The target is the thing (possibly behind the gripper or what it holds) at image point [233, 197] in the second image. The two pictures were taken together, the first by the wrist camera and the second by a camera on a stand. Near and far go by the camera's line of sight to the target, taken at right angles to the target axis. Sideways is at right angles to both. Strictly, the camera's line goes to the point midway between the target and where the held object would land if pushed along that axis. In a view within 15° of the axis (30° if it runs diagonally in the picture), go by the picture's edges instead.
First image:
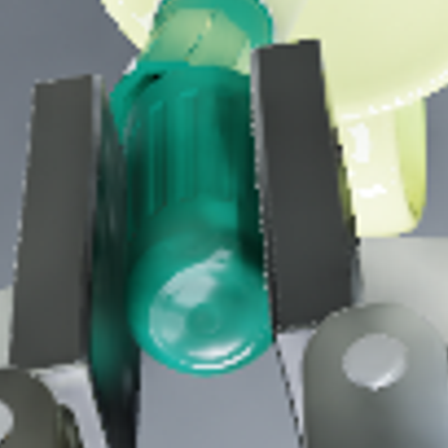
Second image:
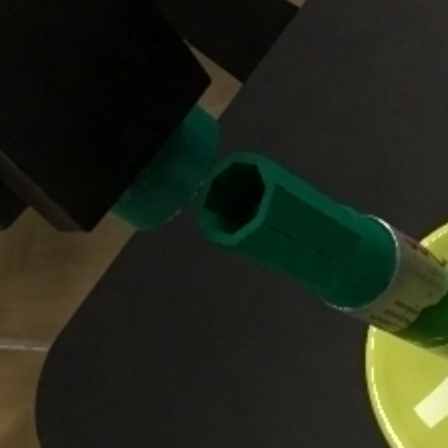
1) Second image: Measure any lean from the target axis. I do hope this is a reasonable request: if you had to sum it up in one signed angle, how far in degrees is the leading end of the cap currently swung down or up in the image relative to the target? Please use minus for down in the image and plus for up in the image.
-7°

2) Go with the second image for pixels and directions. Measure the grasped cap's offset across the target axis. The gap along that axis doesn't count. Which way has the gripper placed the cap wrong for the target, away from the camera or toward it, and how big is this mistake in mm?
Away from the camera, 6 mm.

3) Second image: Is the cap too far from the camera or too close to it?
Too far from the camera, by 6 mm.

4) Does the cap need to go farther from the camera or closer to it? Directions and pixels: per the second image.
Closer to the camera, by 6 mm.

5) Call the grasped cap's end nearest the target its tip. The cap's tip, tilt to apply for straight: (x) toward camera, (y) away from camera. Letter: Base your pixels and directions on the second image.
y

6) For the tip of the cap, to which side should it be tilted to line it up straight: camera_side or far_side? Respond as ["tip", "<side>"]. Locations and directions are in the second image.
["tip", "far_side"]
